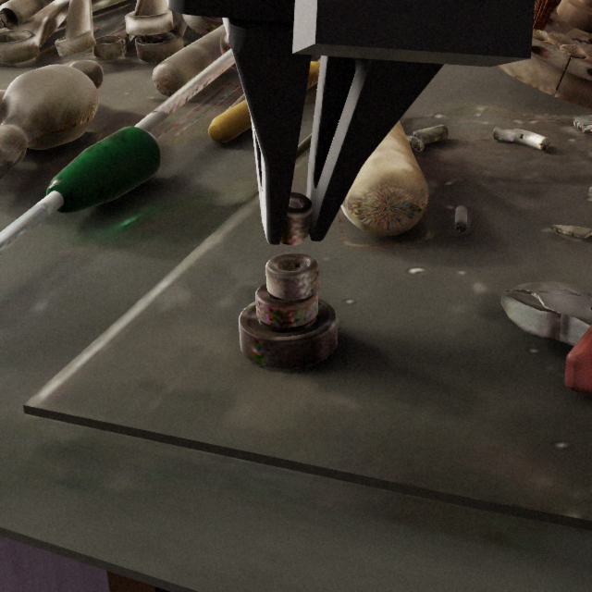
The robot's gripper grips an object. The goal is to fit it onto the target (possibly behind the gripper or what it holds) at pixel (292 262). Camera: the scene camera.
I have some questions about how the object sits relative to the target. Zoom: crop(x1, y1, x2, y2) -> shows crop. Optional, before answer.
crop(220, 180, 350, 310)
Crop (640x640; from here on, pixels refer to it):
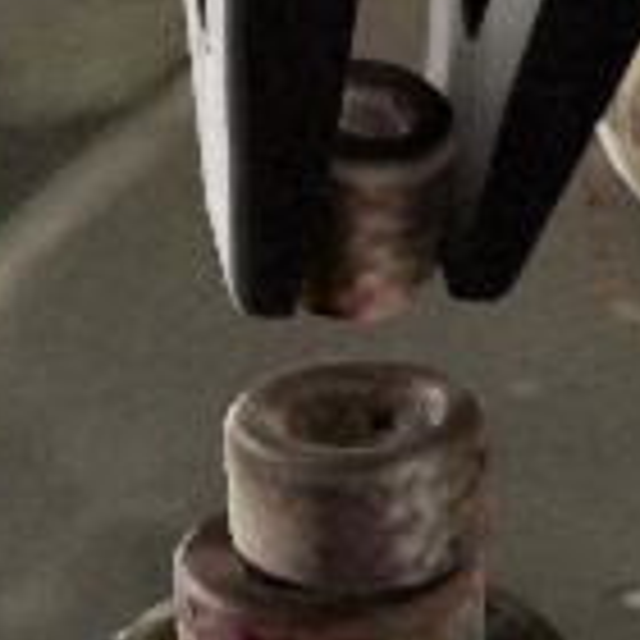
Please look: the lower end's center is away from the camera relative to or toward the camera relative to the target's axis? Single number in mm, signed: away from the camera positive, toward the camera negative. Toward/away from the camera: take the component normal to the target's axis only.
2.7
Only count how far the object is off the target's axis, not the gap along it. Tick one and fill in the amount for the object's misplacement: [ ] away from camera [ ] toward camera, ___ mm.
Away from camera, 2.7 mm
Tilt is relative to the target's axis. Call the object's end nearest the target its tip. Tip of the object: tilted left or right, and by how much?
Left by 10°
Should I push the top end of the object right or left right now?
Left
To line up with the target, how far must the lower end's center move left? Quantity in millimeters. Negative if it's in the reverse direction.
-0.4
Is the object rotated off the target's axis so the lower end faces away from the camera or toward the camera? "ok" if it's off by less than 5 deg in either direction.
Away
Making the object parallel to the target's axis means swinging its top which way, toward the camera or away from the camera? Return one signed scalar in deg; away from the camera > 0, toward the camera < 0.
14
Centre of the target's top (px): [355, 406]
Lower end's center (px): [342, 270]
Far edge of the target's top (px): [352, 350]
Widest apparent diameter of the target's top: 261 px
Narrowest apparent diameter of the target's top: 113 px
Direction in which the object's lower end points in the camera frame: [-0.14, 0.75, 0.65]
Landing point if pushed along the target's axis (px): [348, 387]
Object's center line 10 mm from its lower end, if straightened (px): [334, 118]
